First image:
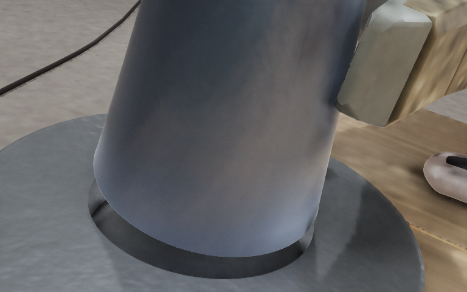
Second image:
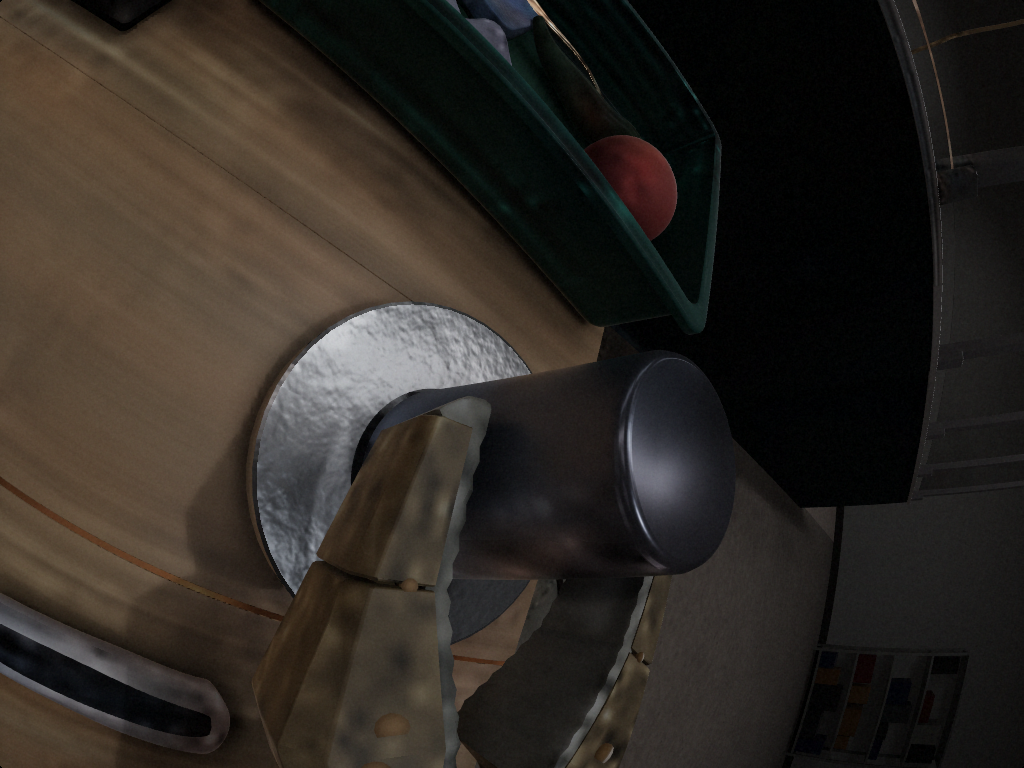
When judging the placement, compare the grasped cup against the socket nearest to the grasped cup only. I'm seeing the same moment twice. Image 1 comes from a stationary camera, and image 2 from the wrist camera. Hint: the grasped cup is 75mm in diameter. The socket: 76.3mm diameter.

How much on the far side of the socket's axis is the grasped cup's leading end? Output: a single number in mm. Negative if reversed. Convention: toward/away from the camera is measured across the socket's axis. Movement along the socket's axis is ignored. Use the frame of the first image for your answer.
0.3
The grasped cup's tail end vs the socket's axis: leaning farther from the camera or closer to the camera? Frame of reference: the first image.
closer
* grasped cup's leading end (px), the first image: (209, 174)
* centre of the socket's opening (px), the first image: (203, 202)
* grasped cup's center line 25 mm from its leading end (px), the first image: (226, 110)
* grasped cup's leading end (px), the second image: (452, 483)
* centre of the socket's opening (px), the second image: (438, 481)
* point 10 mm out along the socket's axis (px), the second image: (451, 482)
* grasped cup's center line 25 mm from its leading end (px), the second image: (488, 481)
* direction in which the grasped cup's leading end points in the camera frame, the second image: [-0.60, 0.22, 0.77]
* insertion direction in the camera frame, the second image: [-0.66, 0.11, 0.74]
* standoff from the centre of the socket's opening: 10.9 mm
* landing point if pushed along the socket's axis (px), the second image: (437, 481)
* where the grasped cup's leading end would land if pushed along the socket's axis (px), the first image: (204, 202)
